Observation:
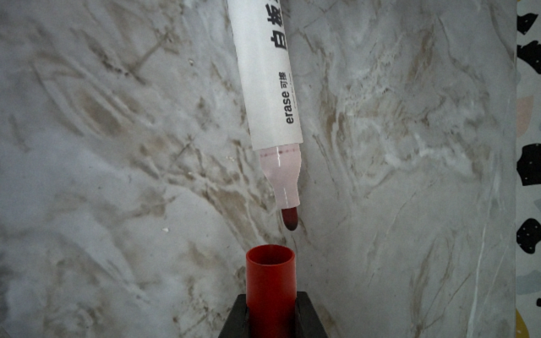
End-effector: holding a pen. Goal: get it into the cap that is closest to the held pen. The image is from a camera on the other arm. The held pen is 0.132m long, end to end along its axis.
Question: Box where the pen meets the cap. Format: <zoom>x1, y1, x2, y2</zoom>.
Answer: <zoom>230, 130, 370, 270</zoom>
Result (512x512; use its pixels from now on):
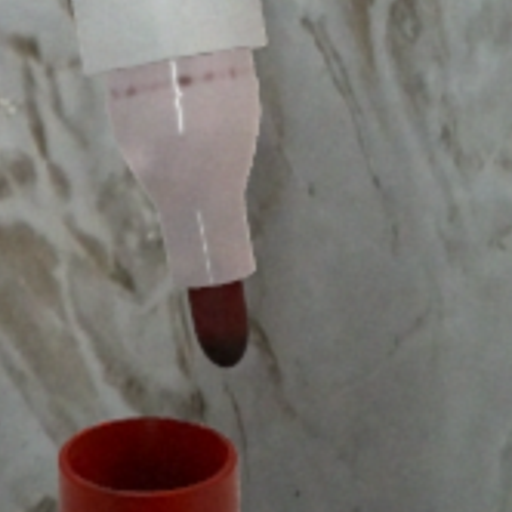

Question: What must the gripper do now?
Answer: Tilt the pen's back end 9° to the right and 5° nearer to the camera, pivoting on its leading end. Shift the pen 7 mm to the left. Then guide it straight in.

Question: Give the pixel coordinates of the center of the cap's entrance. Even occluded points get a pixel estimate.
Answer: [147, 452]

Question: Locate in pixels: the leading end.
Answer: [228, 367]

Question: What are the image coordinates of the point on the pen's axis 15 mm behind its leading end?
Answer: [199, 195]

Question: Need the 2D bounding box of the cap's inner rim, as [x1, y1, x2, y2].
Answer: [70, 420, 225, 490]

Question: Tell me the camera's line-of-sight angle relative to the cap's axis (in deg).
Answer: 65°

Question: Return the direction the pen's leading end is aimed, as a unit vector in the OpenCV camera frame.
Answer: [0.17, 0.98, 0.05]

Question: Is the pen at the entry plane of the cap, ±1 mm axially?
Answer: no

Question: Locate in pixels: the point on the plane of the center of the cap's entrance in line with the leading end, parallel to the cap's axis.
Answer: [229, 449]
